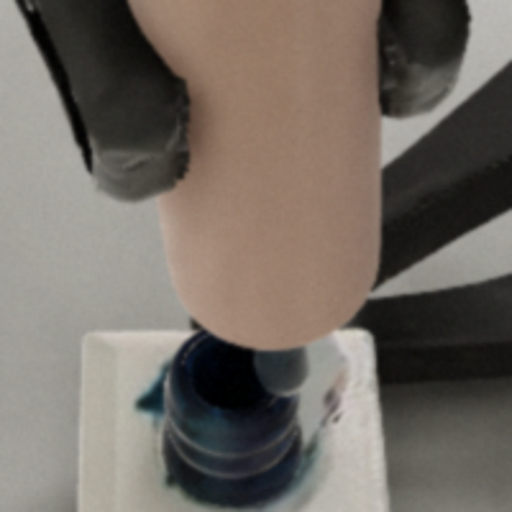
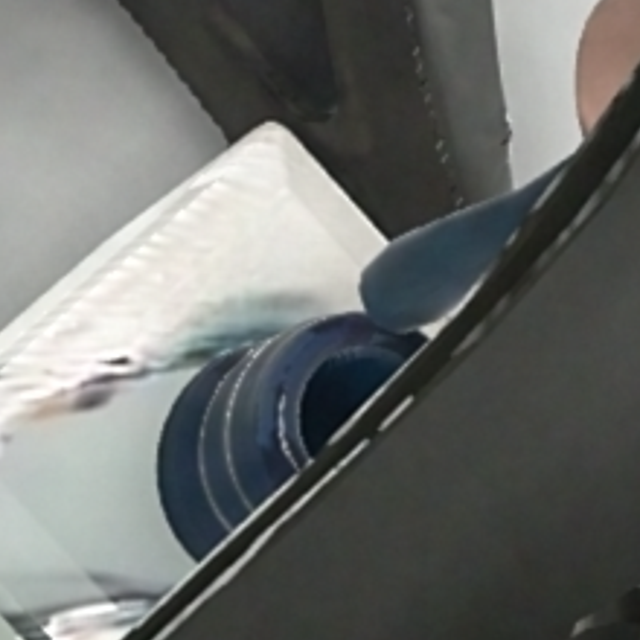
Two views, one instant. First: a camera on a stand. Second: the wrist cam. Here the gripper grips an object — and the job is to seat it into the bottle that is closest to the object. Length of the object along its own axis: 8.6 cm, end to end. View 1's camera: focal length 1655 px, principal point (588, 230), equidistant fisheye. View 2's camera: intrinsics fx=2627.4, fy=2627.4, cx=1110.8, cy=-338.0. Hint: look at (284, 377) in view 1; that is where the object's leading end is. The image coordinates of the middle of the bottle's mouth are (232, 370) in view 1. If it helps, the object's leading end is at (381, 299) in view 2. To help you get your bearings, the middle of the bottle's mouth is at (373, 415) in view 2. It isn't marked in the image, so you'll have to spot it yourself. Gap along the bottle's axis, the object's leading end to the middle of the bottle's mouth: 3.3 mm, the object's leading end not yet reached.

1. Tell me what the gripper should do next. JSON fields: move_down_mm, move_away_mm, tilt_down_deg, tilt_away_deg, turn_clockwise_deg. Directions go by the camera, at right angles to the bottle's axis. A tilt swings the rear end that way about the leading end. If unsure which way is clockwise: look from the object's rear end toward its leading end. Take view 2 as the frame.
{"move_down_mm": 5.1, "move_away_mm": -1.6, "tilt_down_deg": -1, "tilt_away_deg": -13, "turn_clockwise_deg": 0}
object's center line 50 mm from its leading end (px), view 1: (260, 71)
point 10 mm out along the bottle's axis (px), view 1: (233, 304)
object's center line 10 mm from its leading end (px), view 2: (502, 233)
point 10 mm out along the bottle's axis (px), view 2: (458, 370)
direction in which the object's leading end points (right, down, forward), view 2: [-0.74, 0.45, 0.49]
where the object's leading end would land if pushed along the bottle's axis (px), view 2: (355, 315)
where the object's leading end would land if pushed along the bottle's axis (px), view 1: (283, 397)
